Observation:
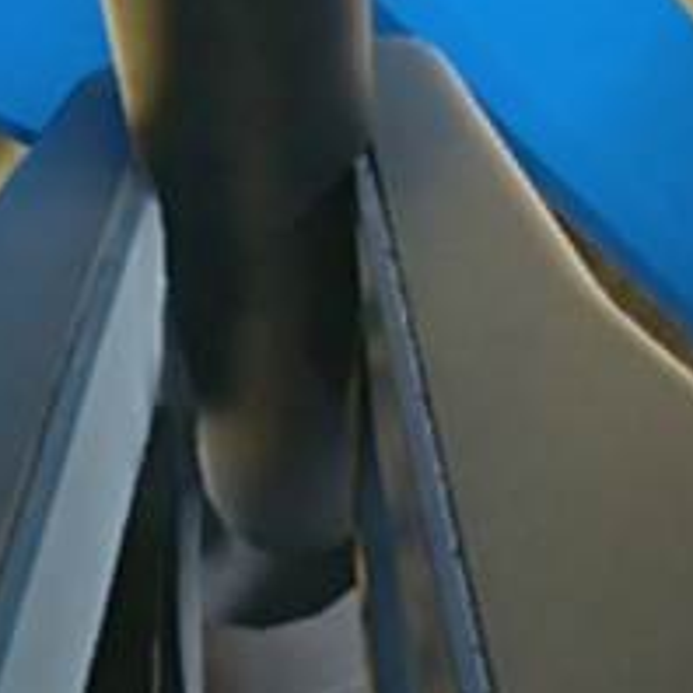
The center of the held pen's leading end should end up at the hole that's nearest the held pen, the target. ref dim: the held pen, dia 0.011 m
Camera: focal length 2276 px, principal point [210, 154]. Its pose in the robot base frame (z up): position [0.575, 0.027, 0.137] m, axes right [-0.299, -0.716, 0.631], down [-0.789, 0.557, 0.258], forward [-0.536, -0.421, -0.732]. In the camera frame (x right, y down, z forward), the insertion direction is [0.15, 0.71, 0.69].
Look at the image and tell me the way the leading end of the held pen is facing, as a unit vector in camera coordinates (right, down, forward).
[0.08, 0.50, 0.86]
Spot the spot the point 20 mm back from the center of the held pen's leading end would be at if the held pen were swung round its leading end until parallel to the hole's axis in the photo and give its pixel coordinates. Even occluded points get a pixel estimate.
[250, 254]
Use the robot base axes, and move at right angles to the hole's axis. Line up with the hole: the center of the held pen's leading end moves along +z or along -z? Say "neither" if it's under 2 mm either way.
neither
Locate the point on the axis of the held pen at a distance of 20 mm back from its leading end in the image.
[279, 337]
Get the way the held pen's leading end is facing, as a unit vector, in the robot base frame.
[-0.88, -0.14, -0.46]
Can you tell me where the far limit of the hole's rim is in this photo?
[245, 434]
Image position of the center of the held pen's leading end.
[295, 477]
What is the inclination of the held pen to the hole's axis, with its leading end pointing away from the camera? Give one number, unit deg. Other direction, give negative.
16.6
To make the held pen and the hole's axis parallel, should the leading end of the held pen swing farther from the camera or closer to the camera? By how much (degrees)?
16.6° closer
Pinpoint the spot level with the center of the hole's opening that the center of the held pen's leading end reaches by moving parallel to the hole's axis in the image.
[299, 496]
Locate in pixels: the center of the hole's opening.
[264, 527]
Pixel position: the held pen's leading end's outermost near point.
[313, 561]
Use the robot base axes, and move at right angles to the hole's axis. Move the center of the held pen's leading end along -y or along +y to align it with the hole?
+y
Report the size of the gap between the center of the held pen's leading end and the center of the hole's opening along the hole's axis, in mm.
2
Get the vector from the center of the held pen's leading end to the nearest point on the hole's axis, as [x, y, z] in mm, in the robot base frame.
[0.0, 3.0, 0.0]
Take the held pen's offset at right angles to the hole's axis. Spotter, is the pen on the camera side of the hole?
No
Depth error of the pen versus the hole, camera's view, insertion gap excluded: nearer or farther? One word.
farther
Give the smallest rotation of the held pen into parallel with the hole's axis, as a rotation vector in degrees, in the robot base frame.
[2, 14, -8]
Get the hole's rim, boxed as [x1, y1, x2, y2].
[145, 432, 383, 628]
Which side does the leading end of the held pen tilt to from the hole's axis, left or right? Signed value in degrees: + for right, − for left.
-1.5
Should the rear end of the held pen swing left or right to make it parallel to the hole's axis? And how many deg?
1.5° left
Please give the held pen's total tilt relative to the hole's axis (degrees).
16.7
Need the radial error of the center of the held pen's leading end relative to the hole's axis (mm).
3
